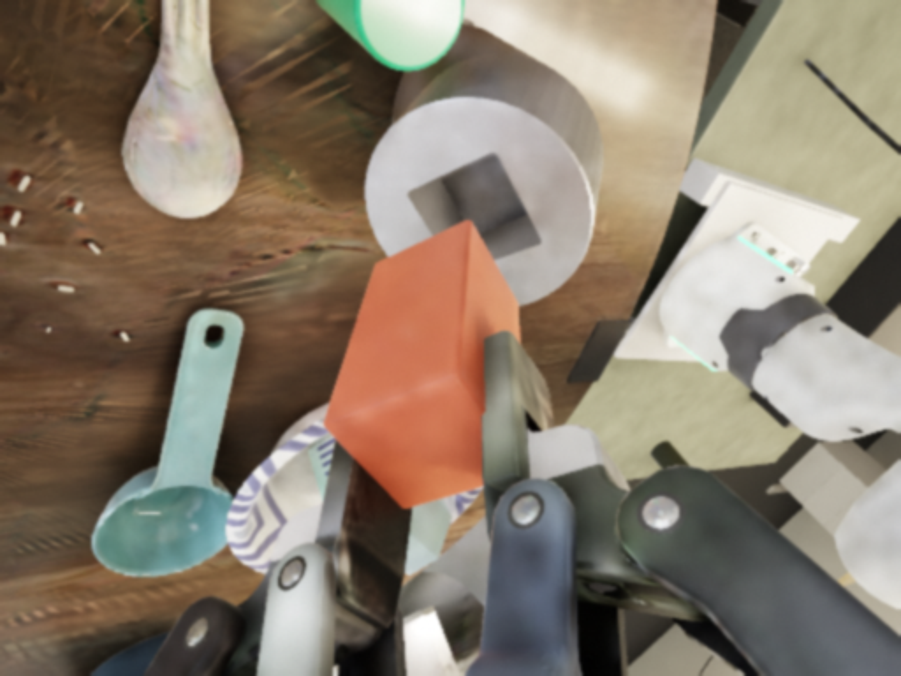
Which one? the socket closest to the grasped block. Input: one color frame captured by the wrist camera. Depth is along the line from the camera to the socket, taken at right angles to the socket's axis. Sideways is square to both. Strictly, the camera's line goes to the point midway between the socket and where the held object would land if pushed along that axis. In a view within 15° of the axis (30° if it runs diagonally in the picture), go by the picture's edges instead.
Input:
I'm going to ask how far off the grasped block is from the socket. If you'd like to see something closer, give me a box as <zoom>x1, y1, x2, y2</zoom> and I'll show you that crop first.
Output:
<zoom>190, 70, 710, 590</zoom>
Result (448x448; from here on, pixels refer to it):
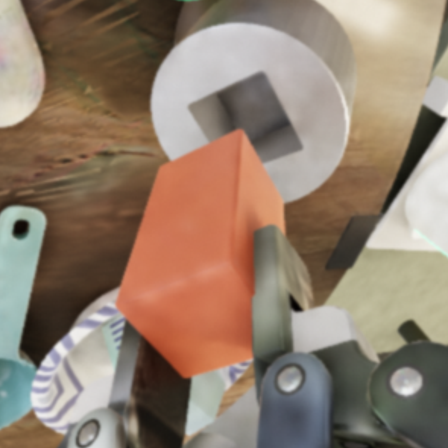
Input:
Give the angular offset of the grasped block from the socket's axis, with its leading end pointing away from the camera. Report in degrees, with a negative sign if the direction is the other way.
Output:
+7.6
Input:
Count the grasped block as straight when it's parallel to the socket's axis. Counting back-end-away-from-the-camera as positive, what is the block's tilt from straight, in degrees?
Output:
-7.6 degrees
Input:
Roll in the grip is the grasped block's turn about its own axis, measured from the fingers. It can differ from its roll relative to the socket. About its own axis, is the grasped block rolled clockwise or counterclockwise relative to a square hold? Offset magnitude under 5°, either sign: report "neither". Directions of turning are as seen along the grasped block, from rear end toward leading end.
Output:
neither
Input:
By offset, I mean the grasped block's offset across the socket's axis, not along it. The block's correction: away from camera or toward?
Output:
Toward the camera.
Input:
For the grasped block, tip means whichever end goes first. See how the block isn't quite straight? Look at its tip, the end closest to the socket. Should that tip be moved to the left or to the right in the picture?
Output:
Right
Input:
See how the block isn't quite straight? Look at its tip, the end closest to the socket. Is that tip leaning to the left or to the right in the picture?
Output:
Left
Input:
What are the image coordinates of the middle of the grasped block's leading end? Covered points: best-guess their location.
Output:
(222, 183)
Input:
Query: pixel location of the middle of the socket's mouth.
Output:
(245, 127)
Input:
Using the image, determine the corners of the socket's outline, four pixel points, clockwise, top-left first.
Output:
(185, 105), (263, 69), (304, 149), (229, 175)
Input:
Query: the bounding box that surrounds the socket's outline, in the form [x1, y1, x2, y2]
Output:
[185, 69, 304, 175]
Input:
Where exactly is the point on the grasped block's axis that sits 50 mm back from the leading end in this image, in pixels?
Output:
(207, 298)
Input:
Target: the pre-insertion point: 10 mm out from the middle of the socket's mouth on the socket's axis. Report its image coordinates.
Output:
(238, 141)
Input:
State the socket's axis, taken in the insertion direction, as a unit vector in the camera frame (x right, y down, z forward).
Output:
[0.26, -0.65, 0.72]
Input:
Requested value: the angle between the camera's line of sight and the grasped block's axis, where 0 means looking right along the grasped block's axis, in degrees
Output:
33.0°
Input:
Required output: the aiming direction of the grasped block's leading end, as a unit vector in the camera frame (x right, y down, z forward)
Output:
[0.07, -0.62, 0.78]
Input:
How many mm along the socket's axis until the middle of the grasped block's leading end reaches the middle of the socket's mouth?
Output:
32 mm
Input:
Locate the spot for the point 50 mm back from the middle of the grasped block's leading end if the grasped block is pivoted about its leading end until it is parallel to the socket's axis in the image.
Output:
(168, 302)
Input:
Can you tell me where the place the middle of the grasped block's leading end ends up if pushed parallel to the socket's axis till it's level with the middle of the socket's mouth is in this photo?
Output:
(245, 133)
